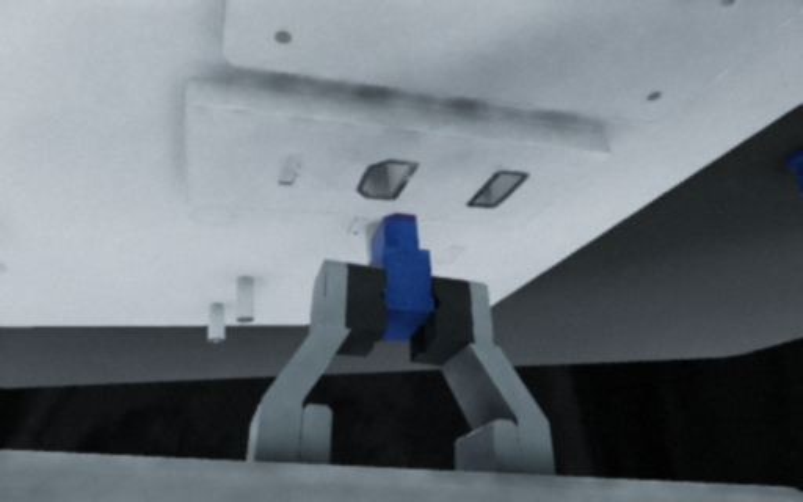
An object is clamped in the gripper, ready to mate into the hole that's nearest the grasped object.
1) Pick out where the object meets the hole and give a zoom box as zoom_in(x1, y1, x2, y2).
zoom_in(180, 100, 480, 400)
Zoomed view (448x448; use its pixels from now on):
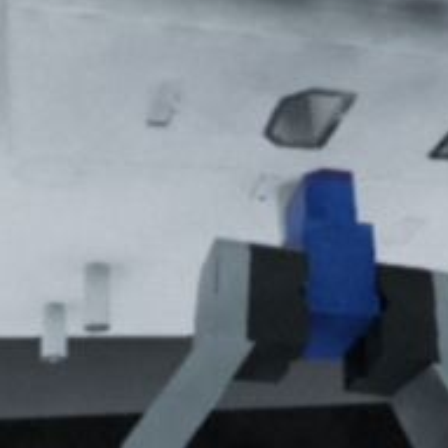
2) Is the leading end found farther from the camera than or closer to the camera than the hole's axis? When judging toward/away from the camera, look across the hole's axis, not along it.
Closer
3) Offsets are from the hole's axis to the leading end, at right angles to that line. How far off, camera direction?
7 mm too close to the camera.
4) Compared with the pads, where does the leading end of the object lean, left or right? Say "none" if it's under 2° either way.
Left
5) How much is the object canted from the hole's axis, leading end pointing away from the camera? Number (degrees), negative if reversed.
6
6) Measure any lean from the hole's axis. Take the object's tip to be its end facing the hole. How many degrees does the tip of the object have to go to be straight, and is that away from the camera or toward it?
6°, toward the camera
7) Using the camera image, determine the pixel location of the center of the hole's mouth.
(305, 119)
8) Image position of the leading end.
(315, 193)
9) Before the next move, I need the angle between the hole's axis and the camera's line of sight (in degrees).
61
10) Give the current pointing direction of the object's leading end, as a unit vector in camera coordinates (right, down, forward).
[-0.08, -0.88, 0.46]
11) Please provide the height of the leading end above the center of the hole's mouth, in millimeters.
19
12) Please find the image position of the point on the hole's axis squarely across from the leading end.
(314, 209)
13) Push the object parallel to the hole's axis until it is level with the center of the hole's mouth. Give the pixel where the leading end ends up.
(306, 100)
